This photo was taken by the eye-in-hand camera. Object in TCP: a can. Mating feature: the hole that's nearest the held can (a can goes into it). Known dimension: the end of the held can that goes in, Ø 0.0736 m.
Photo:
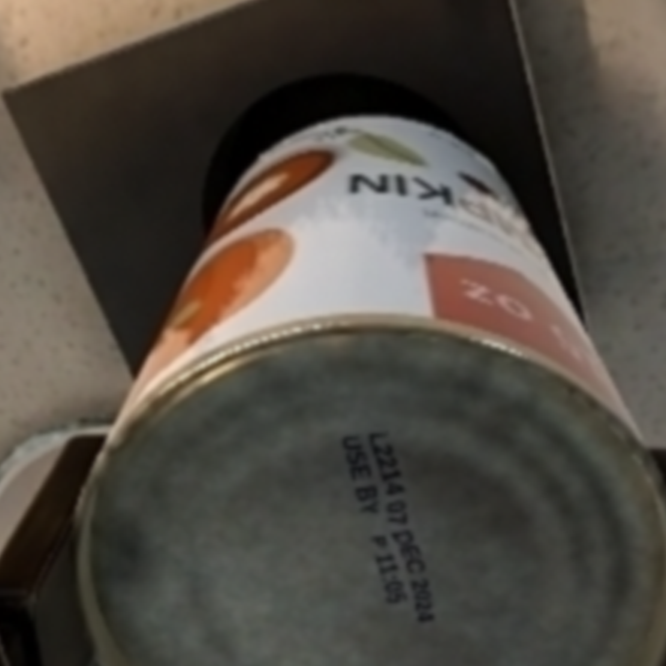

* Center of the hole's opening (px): x=344, y=224
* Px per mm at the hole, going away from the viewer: 3.7
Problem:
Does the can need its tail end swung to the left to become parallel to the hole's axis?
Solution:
Yes
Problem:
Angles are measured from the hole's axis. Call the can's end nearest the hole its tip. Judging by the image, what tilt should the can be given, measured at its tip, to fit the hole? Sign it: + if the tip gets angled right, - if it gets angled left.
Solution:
6°
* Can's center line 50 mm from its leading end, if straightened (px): x=332, y=380
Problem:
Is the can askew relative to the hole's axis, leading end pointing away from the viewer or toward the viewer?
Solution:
Away
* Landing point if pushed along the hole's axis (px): x=379, y=242
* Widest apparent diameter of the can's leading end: 319 px
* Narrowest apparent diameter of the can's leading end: 297 px
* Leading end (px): x=368, y=273
